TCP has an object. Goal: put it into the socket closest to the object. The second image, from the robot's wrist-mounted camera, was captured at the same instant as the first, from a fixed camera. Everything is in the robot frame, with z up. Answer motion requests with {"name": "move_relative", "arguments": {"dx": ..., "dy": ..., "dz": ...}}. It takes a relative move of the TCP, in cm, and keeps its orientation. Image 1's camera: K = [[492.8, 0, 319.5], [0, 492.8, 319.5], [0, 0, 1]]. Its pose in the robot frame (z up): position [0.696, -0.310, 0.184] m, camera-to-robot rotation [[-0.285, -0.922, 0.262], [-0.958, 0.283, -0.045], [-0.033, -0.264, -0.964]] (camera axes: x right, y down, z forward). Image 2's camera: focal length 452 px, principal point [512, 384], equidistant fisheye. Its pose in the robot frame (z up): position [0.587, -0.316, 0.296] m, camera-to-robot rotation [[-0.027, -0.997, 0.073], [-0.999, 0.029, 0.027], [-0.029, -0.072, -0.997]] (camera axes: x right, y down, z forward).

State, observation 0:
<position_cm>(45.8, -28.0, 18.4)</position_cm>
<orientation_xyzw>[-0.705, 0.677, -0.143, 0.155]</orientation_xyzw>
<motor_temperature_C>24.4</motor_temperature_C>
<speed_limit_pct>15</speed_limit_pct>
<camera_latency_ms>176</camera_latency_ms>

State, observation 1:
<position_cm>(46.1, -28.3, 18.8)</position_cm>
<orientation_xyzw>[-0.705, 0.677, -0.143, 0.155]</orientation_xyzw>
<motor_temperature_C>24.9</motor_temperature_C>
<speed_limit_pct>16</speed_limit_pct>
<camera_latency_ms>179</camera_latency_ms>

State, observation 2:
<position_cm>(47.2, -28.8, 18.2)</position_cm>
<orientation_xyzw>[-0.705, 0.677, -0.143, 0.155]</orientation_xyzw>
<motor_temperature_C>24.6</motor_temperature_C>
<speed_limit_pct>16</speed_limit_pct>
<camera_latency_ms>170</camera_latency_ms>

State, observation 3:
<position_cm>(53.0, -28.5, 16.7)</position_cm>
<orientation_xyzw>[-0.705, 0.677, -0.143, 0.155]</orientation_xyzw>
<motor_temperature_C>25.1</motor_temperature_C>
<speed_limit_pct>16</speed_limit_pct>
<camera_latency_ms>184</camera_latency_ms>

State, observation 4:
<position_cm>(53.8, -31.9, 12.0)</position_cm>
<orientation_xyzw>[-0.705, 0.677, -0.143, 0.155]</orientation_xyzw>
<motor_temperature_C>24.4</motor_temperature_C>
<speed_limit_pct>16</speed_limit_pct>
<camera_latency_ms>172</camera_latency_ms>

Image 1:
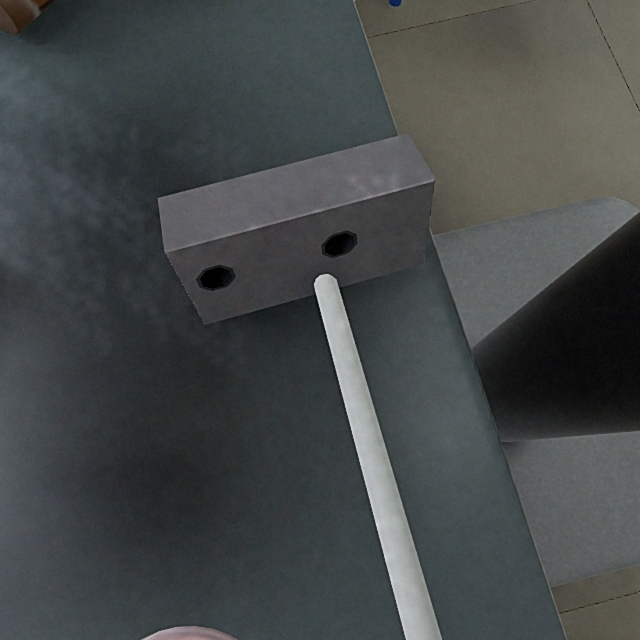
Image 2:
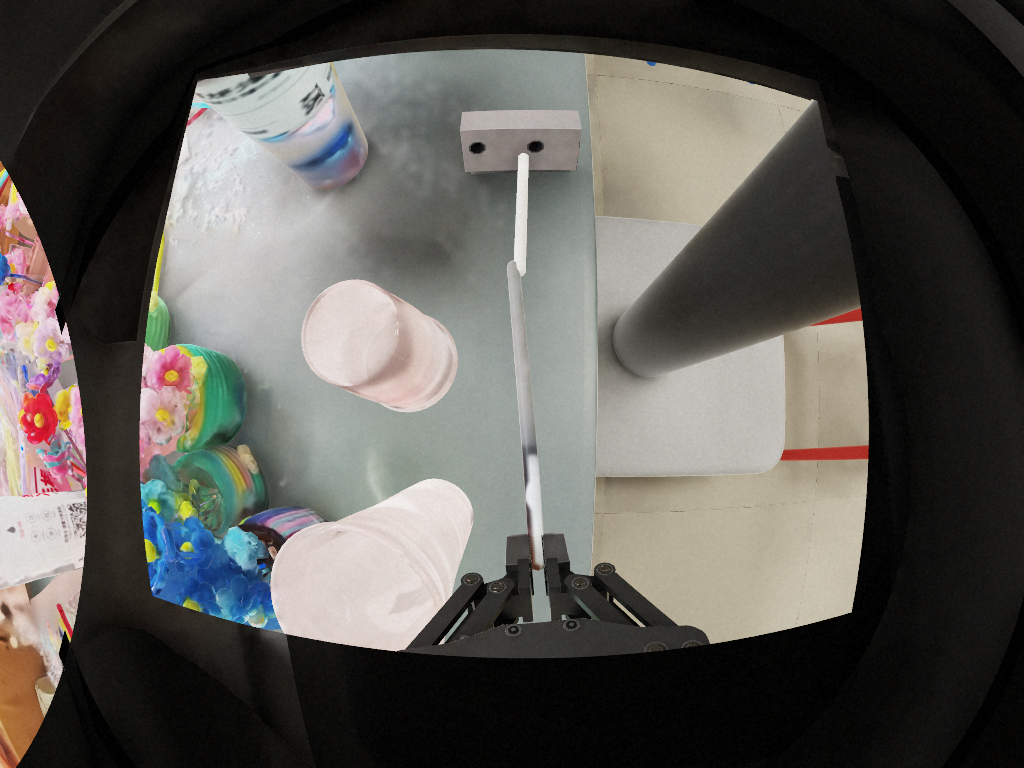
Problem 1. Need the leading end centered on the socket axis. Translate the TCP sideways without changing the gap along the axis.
{"name": "move_relative", "arguments": {"dx": -0.1, "dy": -0.8, "dz": -0.3}}
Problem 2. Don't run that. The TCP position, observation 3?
(53.0, -28.5, 16.7)
